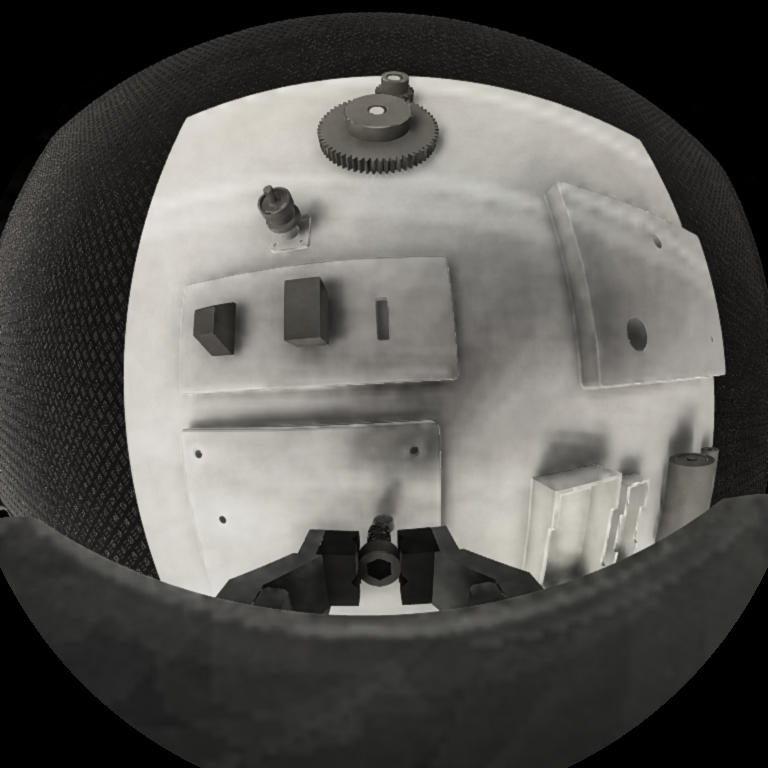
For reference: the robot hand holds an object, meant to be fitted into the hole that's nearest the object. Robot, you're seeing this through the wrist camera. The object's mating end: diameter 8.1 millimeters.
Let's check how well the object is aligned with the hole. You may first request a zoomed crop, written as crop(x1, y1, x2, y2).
crop(320, 490, 430, 600)
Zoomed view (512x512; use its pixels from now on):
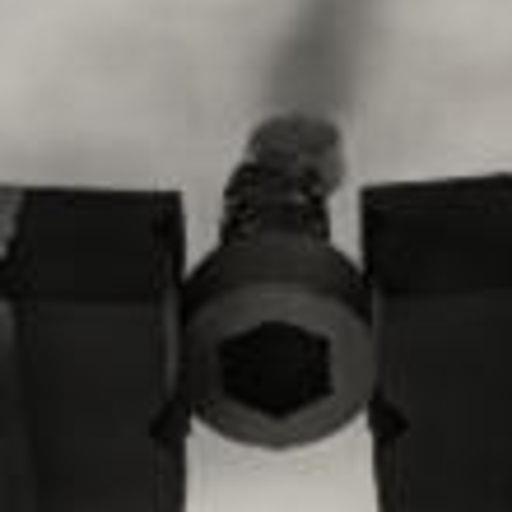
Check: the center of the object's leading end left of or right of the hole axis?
Left
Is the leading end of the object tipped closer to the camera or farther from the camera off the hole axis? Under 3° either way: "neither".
Farther
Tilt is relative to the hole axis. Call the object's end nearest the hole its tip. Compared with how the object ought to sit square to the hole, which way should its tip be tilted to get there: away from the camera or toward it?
Toward it
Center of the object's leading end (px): (275, 194)
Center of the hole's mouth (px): (295, 161)
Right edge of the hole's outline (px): (348, 161)
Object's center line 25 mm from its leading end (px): (276, 344)
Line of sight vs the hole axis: 26°
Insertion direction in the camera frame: [-0.01, 0.03, 1.00]
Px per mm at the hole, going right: 12.0
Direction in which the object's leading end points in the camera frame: [-0.02, 0.10, 1.00]
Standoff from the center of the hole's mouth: 6 mm
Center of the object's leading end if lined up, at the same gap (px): (296, 195)
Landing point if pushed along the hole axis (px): (275, 160)
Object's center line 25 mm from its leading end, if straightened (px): (273, 366)
